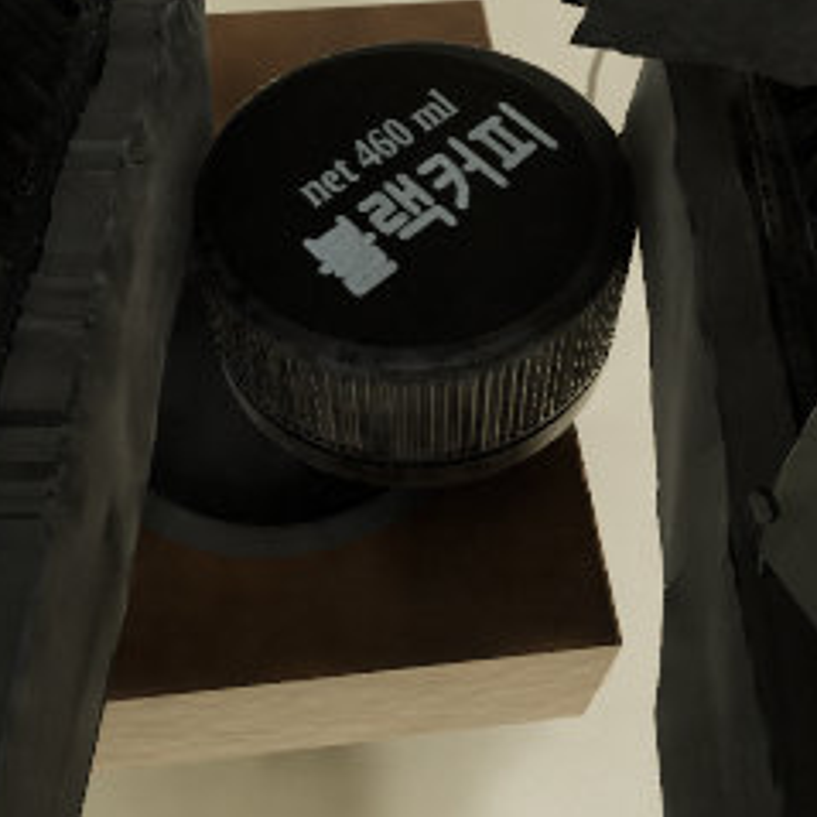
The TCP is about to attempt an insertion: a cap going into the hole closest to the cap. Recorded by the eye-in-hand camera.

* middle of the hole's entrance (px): (286, 338)
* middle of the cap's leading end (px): (416, 309)
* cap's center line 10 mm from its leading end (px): (416, 247)
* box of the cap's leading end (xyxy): [216, 167, 613, 489]
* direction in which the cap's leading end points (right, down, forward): [-0.01, 0.68, 0.73]
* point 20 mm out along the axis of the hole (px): (274, 228)
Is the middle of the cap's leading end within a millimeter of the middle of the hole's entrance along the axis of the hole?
no
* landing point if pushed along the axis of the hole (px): (413, 345)
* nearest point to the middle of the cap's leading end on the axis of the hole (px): (282, 302)
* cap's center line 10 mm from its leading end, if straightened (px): (419, 253)
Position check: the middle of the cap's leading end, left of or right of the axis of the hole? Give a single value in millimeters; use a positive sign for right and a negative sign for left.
13
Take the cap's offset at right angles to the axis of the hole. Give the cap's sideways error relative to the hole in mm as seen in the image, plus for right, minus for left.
+13 mm
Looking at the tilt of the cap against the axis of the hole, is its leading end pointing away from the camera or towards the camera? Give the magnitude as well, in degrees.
4.3° towards
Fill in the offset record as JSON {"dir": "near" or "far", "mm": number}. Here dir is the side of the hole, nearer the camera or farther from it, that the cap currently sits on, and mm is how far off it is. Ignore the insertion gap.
{"dir": "near", "mm": 1}
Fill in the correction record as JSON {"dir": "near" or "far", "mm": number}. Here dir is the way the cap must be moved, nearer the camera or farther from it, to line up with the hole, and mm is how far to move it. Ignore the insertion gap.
{"dir": "far", "mm": 1}
